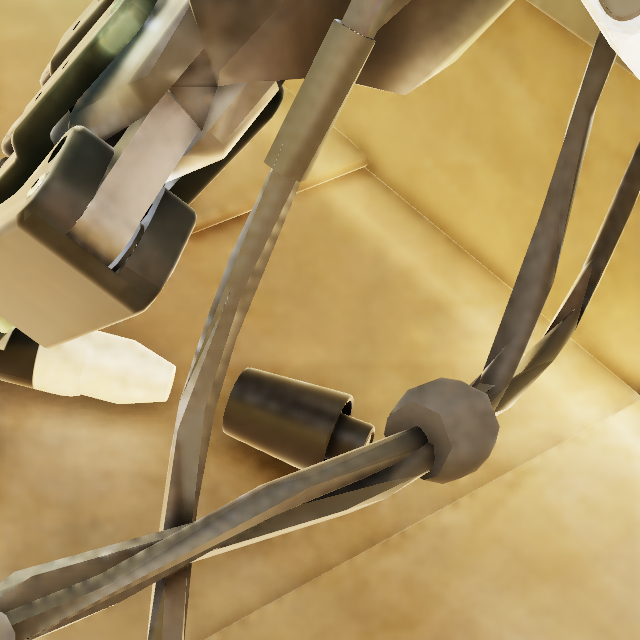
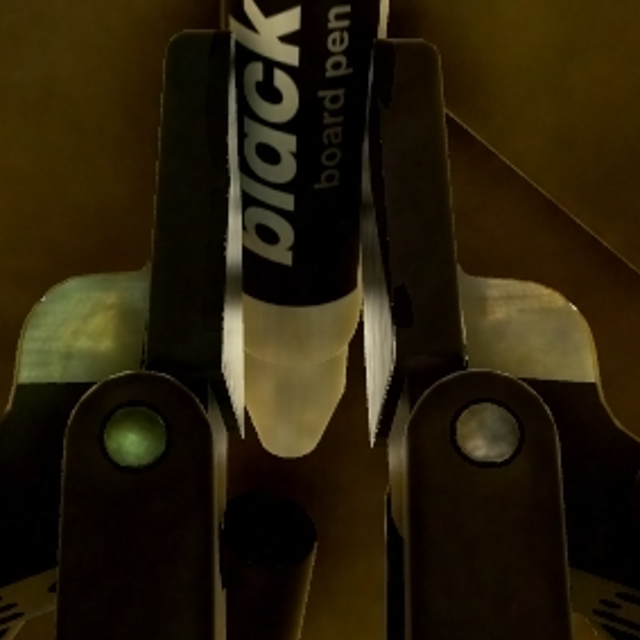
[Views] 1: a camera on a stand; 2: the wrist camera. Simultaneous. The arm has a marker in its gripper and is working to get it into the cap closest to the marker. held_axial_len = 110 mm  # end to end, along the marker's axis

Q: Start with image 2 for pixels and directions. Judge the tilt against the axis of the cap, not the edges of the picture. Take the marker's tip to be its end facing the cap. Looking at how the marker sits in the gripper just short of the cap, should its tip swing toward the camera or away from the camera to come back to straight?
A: Its tip should swing 4° toward the camera.
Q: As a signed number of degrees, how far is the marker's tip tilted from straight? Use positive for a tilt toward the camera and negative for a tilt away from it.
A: -4°
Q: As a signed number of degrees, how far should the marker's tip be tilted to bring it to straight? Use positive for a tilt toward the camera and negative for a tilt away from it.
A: +4°
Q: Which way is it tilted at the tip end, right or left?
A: right
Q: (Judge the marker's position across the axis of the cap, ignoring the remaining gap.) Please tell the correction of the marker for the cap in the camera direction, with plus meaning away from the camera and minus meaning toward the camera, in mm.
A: -2.3 mm
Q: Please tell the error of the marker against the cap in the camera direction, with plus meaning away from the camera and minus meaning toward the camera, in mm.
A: +2.3 mm
